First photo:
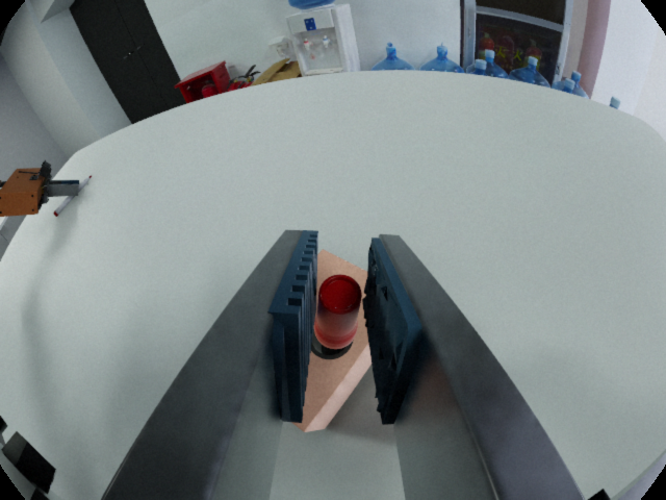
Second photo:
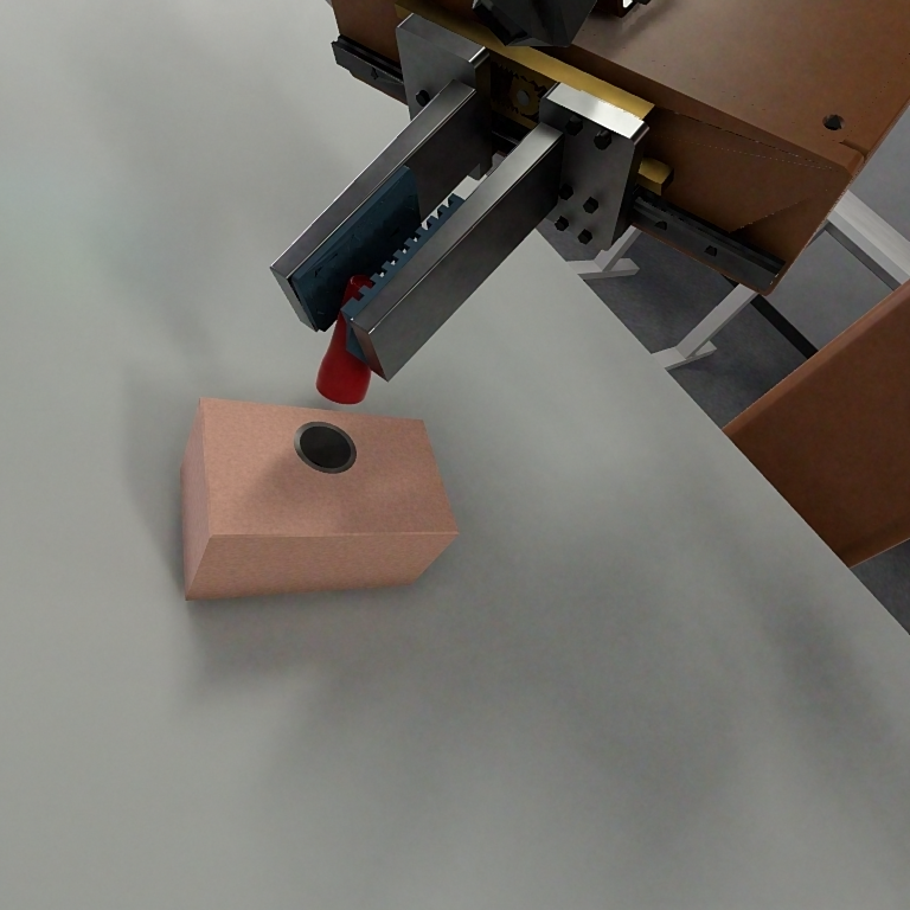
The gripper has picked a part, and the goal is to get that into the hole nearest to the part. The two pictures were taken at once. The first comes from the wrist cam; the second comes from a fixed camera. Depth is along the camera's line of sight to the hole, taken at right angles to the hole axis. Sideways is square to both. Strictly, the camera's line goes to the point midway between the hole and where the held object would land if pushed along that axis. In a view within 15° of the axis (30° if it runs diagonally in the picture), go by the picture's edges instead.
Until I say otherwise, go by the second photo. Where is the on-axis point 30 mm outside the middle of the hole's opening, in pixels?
[362, 379]
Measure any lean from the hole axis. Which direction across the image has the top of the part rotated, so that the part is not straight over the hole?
Left
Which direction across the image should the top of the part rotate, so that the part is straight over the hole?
Right
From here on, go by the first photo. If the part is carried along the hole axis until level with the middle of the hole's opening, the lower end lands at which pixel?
[343, 343]
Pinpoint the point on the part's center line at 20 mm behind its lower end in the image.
[338, 310]
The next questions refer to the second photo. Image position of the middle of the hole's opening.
[325, 446]
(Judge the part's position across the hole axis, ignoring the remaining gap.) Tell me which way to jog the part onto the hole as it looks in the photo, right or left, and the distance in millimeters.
Right, 3.8 millimeters
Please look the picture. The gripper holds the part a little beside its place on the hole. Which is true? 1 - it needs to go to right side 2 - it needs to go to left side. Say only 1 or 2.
1
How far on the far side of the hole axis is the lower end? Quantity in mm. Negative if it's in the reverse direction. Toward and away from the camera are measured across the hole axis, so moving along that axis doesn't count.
4.9
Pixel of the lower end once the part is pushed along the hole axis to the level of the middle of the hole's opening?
[320, 430]
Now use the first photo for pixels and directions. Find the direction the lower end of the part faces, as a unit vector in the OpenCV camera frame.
[-0.03, 0.52, 0.85]
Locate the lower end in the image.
[335, 329]
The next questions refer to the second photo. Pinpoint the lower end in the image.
[340, 389]
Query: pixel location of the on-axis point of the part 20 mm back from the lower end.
[357, 327]
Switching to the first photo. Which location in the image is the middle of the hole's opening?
[330, 336]
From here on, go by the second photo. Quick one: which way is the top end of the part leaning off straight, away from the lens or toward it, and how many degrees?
Away from the lens, 8°
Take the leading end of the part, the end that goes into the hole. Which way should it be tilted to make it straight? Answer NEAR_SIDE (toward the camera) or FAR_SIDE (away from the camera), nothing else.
FAR_SIDE
